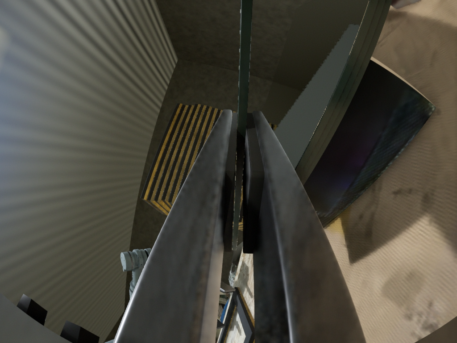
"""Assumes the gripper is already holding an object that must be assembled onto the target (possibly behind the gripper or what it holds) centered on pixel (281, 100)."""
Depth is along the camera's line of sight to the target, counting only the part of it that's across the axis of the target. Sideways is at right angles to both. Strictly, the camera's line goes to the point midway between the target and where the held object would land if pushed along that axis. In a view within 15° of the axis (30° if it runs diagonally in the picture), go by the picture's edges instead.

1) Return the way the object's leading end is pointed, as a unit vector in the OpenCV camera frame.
[1.00, 0.04, -0.04]
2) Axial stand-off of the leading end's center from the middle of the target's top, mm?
30 mm
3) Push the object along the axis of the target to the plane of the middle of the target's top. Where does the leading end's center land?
[282, 100]
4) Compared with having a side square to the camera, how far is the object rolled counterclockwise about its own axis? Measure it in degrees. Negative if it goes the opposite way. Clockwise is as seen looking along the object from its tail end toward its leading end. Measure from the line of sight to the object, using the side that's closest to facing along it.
-22
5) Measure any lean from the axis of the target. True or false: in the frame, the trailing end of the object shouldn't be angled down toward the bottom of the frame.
True
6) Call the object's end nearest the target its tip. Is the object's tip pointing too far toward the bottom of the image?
No
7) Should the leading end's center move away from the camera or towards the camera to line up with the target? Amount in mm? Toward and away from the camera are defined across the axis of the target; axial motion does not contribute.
Unclear from this view: somewhere between 1 mm away and 18 mm away. I'd look again from closer, or from another side.
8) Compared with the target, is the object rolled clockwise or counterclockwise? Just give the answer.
clockwise
